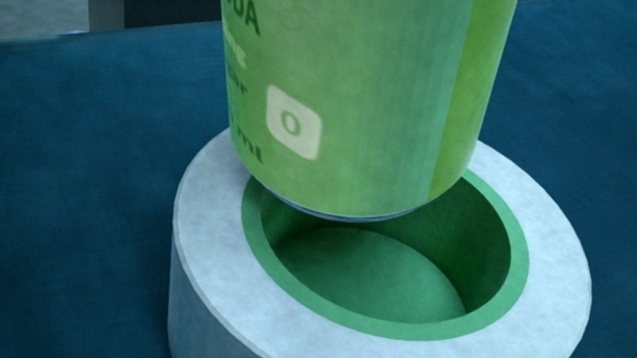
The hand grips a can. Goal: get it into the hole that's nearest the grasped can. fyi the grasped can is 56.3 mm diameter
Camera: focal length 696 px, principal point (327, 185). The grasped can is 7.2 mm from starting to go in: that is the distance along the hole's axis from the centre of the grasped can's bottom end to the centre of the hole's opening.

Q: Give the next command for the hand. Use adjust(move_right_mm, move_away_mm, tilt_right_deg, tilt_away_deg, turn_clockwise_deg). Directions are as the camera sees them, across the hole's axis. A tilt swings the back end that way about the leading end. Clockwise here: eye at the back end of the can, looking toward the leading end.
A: adjust(13.1, -14.6, 6, 8, 0)
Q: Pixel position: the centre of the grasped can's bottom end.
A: (350, 144)
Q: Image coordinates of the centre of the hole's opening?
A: (387, 220)
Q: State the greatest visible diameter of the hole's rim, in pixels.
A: 258 px
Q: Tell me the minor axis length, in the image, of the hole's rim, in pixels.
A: 170 px
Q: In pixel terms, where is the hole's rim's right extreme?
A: (511, 256)
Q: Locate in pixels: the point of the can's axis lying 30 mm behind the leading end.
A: (361, 39)
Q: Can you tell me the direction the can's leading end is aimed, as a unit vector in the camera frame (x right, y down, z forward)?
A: [-0.05, 0.68, 0.73]
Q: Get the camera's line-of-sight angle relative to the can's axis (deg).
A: 46 deg
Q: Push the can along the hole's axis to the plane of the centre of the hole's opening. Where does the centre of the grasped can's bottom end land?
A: (344, 167)
